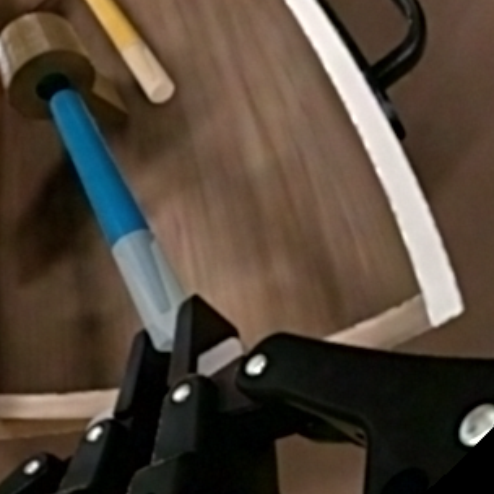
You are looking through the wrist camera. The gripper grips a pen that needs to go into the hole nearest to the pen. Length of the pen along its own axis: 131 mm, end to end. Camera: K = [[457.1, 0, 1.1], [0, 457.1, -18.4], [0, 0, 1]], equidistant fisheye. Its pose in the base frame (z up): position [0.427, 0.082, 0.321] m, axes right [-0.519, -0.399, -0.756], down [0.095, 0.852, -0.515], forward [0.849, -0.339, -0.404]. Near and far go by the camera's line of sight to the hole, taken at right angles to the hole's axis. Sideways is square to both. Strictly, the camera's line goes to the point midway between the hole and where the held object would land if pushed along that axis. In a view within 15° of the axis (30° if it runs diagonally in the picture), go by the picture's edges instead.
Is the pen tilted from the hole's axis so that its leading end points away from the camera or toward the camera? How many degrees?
away, 7°
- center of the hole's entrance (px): [52, 86]
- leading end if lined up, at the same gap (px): [58, 101]
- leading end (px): [63, 99]
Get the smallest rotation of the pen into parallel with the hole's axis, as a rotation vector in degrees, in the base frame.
[-3, -4, -4]
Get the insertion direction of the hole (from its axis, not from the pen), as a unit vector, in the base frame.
[0.80, -0.60, 0.00]
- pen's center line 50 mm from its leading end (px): [95, 167]
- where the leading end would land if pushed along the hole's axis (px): [57, 85]
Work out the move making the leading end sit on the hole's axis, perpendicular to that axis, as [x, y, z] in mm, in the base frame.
[1.2, 1.6, 1.4]
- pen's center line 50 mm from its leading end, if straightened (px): [97, 176]
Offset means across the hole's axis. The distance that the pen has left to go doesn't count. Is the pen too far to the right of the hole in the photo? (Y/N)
Y
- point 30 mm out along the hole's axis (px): [69, 127]
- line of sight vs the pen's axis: 38°
